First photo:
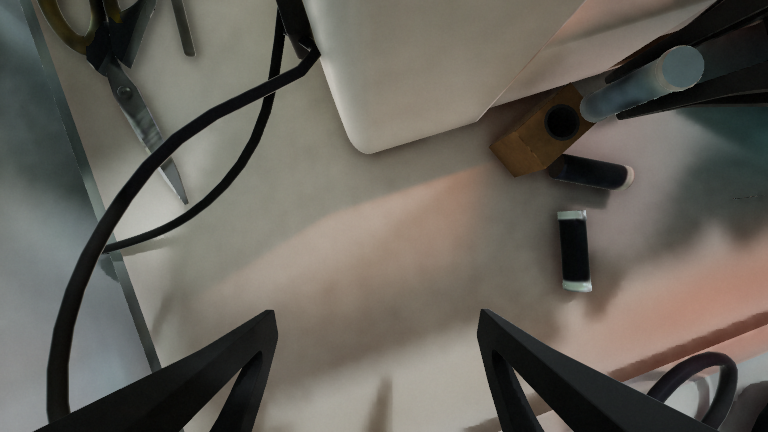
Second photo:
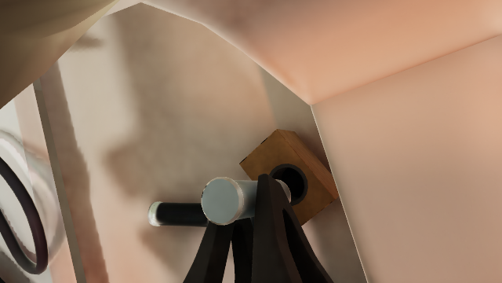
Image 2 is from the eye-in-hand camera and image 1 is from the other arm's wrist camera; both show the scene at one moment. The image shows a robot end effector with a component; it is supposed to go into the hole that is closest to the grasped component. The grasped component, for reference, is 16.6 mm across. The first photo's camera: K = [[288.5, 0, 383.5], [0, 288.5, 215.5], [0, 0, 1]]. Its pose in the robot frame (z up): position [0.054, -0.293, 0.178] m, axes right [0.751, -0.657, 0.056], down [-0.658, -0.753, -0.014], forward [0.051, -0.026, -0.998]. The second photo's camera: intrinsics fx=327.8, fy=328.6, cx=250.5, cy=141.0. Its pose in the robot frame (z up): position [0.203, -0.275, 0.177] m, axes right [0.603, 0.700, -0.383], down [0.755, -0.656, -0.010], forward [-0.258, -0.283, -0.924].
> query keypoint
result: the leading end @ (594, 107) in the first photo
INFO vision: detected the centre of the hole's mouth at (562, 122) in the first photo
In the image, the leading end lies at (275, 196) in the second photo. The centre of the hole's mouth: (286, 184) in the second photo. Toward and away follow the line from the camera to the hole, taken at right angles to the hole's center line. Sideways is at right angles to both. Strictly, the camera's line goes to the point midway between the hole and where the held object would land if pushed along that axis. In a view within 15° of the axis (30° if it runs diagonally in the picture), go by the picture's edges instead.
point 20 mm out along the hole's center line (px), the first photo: (585, 110)
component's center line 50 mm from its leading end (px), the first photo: (682, 67)
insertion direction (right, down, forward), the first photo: [-0.06, 0.01, 1.00]
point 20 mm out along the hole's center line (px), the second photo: (275, 189)
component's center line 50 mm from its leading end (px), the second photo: (220, 200)
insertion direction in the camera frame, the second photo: [0.38, 0.01, 0.92]
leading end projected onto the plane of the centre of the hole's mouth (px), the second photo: (288, 190)
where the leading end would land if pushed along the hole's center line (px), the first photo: (566, 121)

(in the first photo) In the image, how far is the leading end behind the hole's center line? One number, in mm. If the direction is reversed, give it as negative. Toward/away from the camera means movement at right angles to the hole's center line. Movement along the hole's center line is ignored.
+3.1

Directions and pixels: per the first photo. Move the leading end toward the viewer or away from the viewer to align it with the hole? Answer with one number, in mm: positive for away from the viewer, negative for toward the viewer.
-3.1

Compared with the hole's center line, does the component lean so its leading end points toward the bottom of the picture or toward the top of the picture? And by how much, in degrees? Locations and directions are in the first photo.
up, 1.3 degrees

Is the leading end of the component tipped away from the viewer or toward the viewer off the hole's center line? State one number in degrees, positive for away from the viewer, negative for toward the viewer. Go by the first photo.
+7.6

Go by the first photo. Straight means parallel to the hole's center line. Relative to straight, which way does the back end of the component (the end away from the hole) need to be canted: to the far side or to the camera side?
Far side
